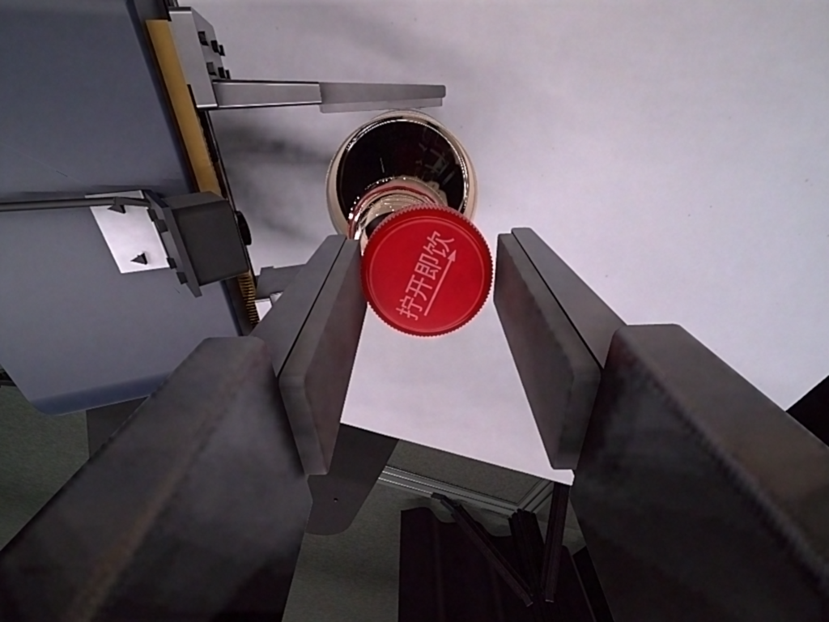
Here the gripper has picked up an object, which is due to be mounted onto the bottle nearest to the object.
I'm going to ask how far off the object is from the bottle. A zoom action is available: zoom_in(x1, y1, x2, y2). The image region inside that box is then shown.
zoom_in(230, 100, 510, 380)
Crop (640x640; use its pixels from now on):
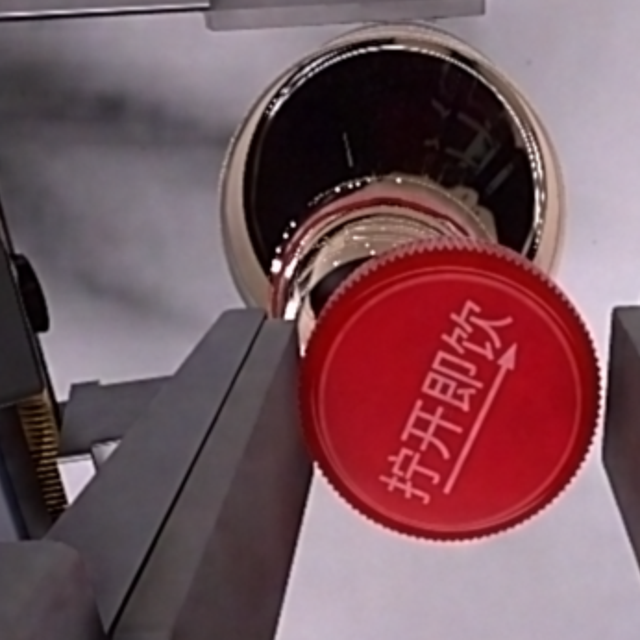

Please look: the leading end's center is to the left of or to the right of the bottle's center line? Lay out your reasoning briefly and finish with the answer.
Leading end at [447, 377], bottle at [383, 345]
Gap along the axis ≈ 11.7 mm
Pushed straight on, it lands at [444, 339]
Its miss has a component of 60.8 px right
Scale that way ≈ 8.3 px/mm
Offset = 60.8 / 8.3 = 7.3 mm
Answer: Right

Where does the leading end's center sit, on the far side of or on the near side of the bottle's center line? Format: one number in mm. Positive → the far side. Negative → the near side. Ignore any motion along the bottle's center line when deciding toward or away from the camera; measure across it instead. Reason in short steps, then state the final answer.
Leading end at [447, 377], bottle at [383, 345]
Gap along the axis ≈ 11.7 mm
Pushed straight on, it lands at [444, 339]
Its miss has a component of 6.3 px to the near side
Scale that way ≈ 7.87 px/mm
Offset = 6.3 / 7.87 = 0.8 mm
Answer: -0.8

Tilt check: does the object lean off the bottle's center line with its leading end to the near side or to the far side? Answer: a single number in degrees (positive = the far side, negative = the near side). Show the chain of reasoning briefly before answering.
If it were straight, the object would be seen about 23° from end-on
It's seen about 13° from end-on
Its tail end leans 23 - 13 = 10° to the near side, so its leading end points to the far side
Answer: 10
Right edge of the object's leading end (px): [585, 378]
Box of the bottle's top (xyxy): [279, 241, 488, 438]
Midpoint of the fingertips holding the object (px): [455, 390]
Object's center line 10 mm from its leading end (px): [449, 400]
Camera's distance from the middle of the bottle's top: 10.5 cm
